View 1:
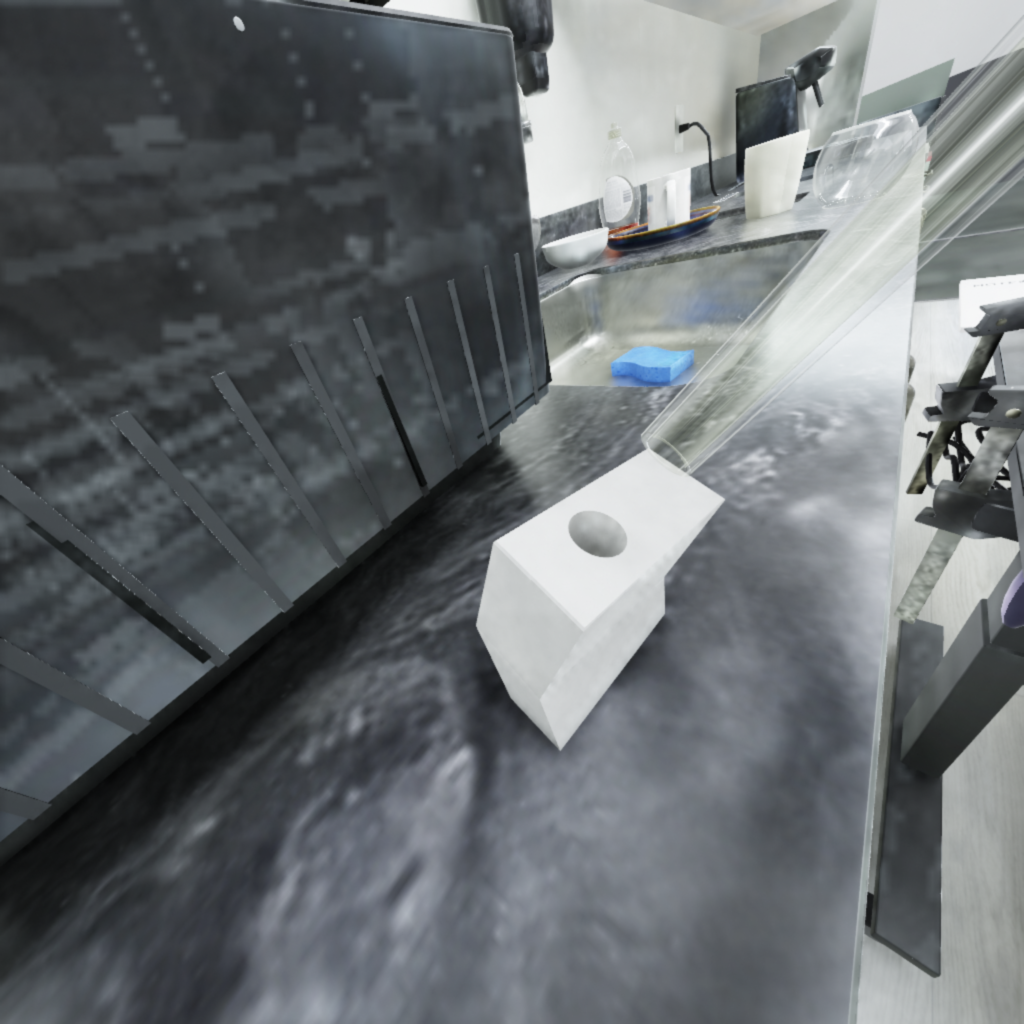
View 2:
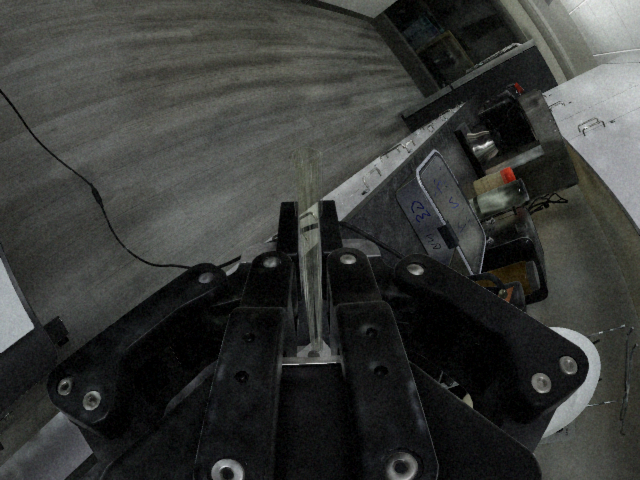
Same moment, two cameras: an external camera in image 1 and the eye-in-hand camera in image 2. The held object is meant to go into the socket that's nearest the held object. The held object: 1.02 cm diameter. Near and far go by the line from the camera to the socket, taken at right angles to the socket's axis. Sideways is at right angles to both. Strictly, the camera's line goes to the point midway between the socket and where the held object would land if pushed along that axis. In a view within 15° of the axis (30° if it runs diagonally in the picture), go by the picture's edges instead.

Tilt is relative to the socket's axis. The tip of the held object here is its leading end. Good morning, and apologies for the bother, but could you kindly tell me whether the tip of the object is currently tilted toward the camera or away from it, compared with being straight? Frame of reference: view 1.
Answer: Toward
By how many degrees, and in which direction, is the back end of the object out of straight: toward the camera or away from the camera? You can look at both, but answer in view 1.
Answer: 10°, away from the camera
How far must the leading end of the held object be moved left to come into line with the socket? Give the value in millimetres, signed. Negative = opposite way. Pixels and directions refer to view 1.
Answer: 4.0
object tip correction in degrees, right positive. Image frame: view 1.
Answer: 16
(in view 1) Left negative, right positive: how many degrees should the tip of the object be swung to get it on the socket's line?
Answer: 16°
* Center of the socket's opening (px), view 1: [597, 532]
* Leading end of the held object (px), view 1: [665, 454]
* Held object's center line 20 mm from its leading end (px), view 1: [773, 347]
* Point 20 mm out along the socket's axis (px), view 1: [635, 457]
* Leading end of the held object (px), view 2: [317, 348]
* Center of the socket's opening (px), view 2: [313, 356]
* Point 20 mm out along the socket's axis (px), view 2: [320, 350]
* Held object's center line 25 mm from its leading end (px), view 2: [316, 340]
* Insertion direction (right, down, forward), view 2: [-0.31, 0.57, 0.76]
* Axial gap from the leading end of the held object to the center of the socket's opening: 22.5 mm
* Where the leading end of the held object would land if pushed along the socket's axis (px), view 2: [309, 354]
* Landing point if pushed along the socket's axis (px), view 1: [616, 540]
